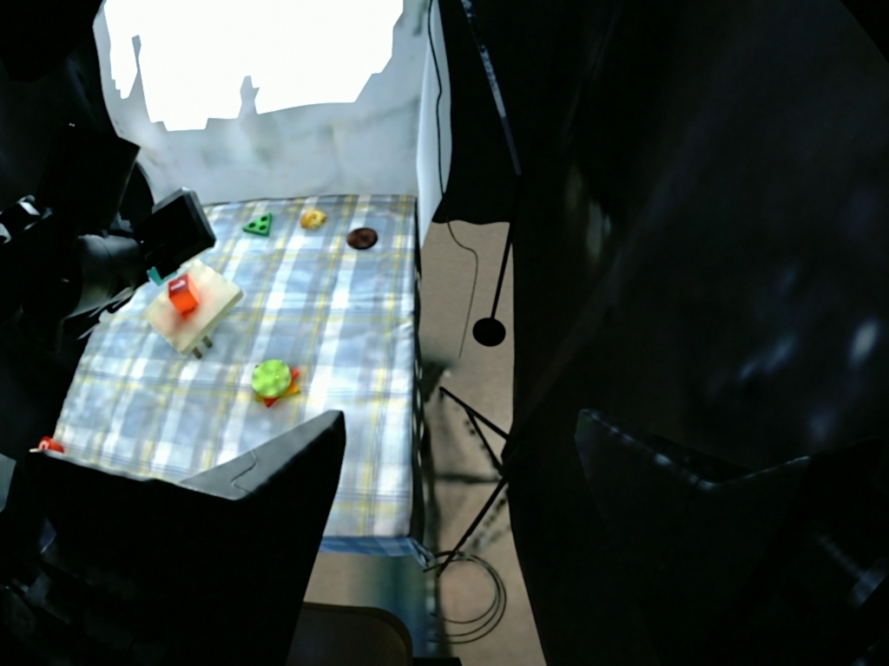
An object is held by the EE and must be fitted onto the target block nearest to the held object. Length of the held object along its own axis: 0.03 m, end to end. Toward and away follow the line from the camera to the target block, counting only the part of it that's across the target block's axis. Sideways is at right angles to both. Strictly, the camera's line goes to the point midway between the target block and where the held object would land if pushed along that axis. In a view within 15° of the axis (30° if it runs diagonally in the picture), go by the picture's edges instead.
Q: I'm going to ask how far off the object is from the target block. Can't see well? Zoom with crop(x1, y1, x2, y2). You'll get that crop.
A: crop(130, 240, 230, 340)
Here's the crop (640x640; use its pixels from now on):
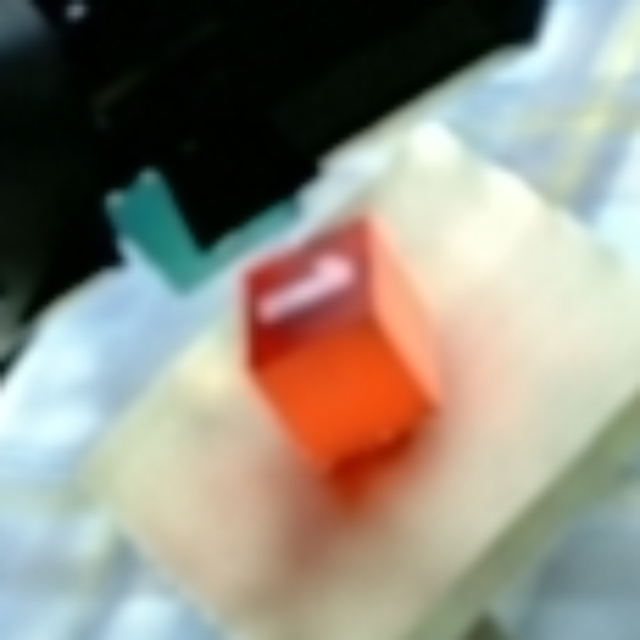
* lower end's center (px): (237, 206)
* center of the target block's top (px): (305, 290)
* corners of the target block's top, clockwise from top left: (238, 268), (369, 208), (377, 312), (241, 375)
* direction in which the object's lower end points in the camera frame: [0.09, 0.48, 0.87]
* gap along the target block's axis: 27.2 mm
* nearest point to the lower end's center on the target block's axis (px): (243, 191)
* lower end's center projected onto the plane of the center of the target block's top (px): (300, 304)
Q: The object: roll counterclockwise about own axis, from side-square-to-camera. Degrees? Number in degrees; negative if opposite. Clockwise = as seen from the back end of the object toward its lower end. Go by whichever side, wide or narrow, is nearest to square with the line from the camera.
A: -23
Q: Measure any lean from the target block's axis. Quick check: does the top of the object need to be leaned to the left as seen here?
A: No.
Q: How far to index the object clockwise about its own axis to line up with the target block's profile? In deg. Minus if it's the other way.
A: +3
